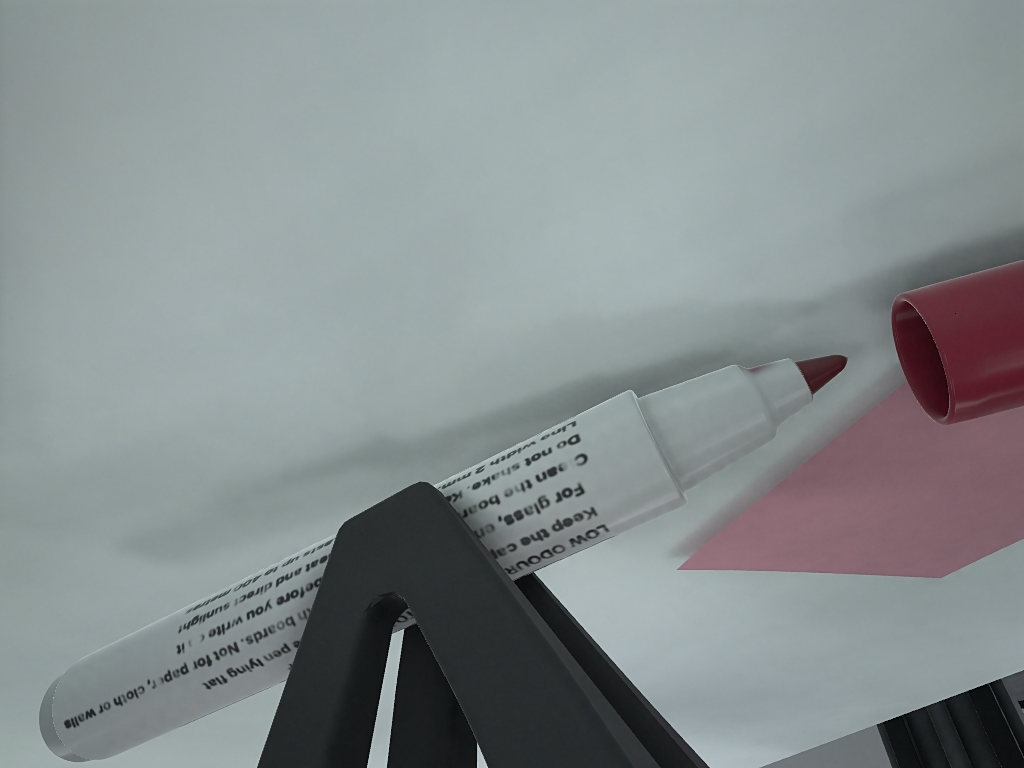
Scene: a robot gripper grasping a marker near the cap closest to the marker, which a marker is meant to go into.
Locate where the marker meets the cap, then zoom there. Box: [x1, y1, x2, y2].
[574, 80, 1024, 530]
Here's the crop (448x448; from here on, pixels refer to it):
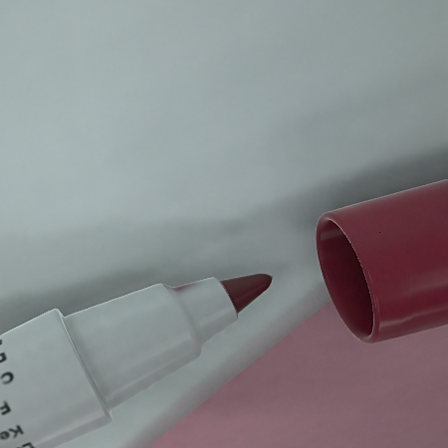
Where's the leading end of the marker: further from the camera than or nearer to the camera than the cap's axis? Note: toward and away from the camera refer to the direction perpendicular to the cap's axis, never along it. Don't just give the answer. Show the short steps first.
Leading end at (273, 276), cap at (343, 278)
Gap along the axis ≈ 6.1 mm
Pushed straight in, it lands at (327, 261)
Its miss has a component of 8.9 px further from the camera
Scale that way ≈ 2.62 px/mm
Offset = 8.9 / 2.62 = 3.4 mm
Answer: further
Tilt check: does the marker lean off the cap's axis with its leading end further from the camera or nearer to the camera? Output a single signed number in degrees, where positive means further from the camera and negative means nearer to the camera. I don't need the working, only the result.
3
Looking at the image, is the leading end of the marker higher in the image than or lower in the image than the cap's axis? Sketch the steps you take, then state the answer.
Leading end at (273, 276), cap at (343, 278)
Gap along the axis ≈ 6.1 mm
Pushed straight in, it lands at (327, 261)
Its miss has a component of 20.9 px toward the top of the picture
Scale that way ≈ 8.64 px/mm
Offset = 20.9 / 8.64 = 2.4 mm
Answer: higher
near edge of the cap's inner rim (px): (363, 274)
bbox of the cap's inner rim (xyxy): [317, 221, 372, 336]
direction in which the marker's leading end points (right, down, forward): [0.87, -0.45, -0.21]
